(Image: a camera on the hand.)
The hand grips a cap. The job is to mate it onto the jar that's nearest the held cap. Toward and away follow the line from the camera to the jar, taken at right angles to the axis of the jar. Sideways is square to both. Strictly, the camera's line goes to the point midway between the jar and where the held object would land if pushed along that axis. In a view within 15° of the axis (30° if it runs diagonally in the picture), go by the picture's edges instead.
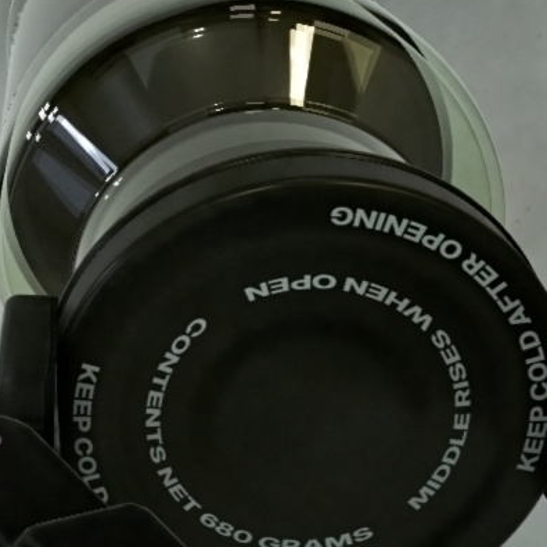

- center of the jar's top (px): (275, 326)
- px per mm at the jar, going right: 6.7
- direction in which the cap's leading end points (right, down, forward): [0.04, -0.34, 0.94]
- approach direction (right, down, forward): [0.03, -0.35, 0.94]
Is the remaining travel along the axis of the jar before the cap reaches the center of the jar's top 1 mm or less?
no
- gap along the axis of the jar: 19.8 mm
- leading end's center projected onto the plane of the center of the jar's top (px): (267, 311)
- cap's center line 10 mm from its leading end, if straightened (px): (308, 423)
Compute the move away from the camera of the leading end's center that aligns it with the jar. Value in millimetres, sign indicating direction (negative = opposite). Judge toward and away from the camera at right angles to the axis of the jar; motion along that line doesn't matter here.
2.9
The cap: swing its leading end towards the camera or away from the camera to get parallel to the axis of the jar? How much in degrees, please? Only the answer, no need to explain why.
towards, 1°
